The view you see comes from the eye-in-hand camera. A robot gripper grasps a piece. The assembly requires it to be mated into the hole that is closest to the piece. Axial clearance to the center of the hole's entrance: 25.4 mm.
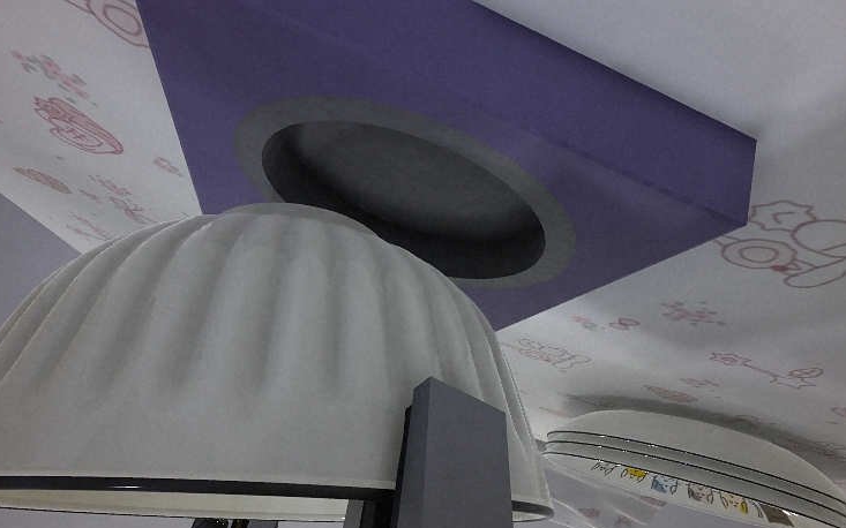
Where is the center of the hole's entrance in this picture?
(401, 215)
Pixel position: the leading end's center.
(299, 251)
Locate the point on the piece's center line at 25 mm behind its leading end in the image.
(286, 343)
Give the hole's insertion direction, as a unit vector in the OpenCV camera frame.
[0.29, -0.90, 0.33]
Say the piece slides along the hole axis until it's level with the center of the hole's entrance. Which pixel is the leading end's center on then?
(333, 170)
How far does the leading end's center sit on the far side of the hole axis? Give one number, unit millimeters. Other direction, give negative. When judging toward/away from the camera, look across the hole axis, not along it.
-11.0
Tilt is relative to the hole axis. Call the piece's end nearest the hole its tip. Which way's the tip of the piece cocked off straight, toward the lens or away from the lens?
Away
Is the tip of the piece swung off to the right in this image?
No.
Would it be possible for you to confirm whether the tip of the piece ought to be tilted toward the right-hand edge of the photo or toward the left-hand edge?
It ought to be tilted toward the right-hand edge.
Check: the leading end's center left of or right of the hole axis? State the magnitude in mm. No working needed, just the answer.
22.7 mm left
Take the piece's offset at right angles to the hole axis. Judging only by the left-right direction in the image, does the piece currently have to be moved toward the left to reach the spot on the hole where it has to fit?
No
